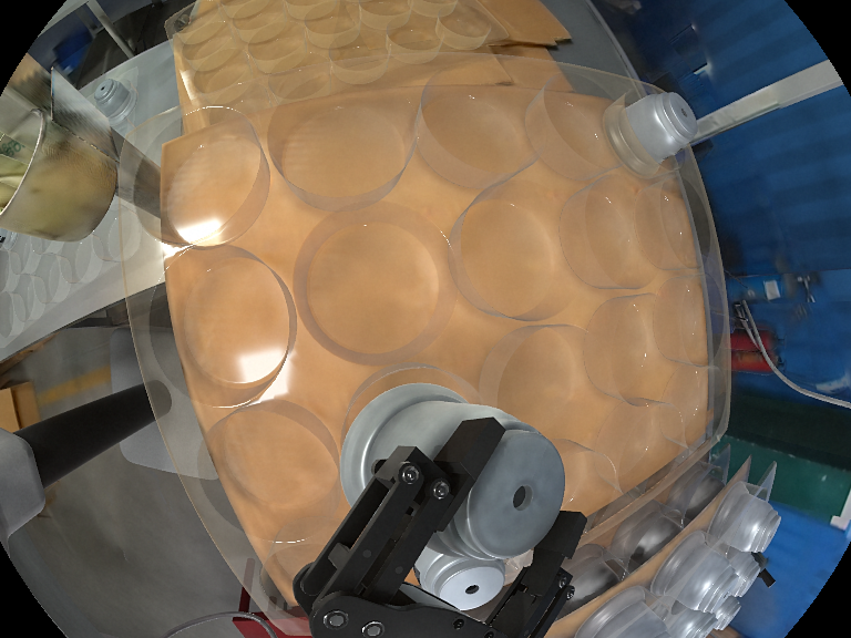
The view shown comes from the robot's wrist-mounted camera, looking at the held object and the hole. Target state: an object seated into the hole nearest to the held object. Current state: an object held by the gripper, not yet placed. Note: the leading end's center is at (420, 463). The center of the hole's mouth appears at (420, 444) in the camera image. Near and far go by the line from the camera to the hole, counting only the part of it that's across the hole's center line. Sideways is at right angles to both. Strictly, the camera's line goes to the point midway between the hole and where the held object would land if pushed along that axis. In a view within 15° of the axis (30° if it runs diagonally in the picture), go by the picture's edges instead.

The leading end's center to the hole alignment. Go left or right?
right

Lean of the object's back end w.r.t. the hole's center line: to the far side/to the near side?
near side

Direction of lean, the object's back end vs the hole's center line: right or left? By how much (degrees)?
20 degrees right

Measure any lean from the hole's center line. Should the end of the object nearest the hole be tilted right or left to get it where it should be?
right
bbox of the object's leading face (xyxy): [339, 383, 485, 537]
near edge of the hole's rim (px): (387, 374)
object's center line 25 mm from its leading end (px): (442, 471)
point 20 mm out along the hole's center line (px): (427, 457)
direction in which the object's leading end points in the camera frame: [-0.46, 0.21, 0.86]
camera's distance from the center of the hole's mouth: 21.6 cm
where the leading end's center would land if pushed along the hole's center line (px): (411, 445)
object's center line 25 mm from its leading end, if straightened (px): (430, 484)
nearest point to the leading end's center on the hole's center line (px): (429, 462)
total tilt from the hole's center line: 21 degrees
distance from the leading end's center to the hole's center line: 6 mm
